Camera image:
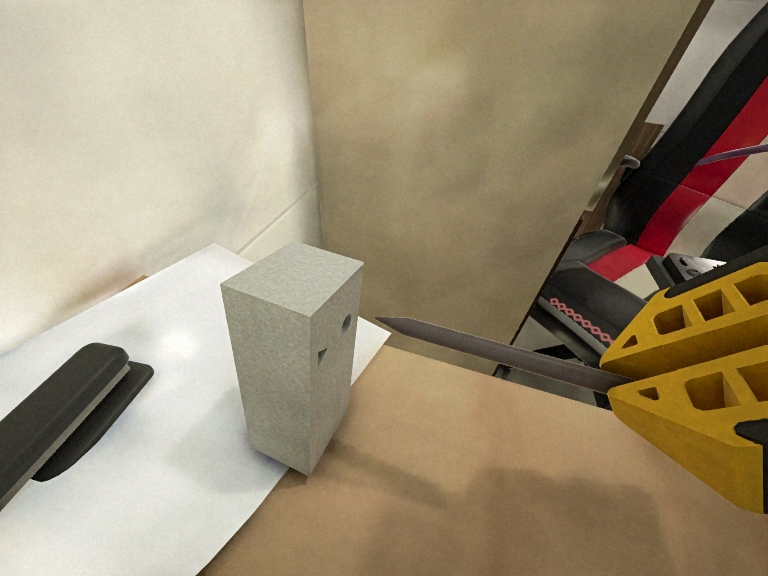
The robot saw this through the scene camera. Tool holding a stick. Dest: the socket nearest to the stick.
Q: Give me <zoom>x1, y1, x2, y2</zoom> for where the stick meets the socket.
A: <zoom>320, 250, 440, 370</zoom>
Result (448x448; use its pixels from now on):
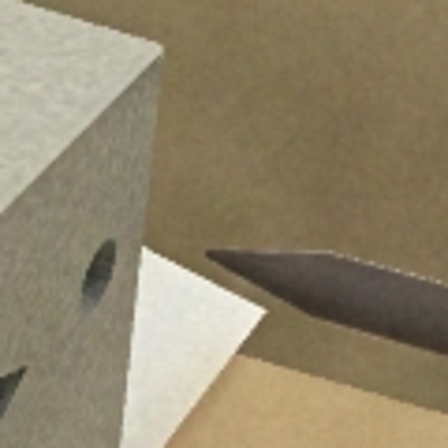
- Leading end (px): (205, 252)
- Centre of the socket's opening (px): (98, 276)
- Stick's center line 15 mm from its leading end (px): (321, 285)
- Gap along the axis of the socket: 1.15 cm
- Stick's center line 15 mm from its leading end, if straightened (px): (320, 292)
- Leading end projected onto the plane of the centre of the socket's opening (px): (121, 223)
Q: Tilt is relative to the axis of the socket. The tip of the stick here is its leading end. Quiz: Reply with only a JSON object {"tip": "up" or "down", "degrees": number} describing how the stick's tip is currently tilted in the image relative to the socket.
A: {"tip": "down", "degrees": 3.1}
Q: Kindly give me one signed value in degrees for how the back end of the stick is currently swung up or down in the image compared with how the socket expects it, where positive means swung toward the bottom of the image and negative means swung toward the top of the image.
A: -3.1°
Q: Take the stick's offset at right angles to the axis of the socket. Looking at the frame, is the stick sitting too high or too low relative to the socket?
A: Too high
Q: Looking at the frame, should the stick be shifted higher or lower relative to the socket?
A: Lower
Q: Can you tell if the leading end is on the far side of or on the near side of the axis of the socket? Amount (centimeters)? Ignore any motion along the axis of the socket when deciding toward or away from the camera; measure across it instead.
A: 0.12 cm to the far side
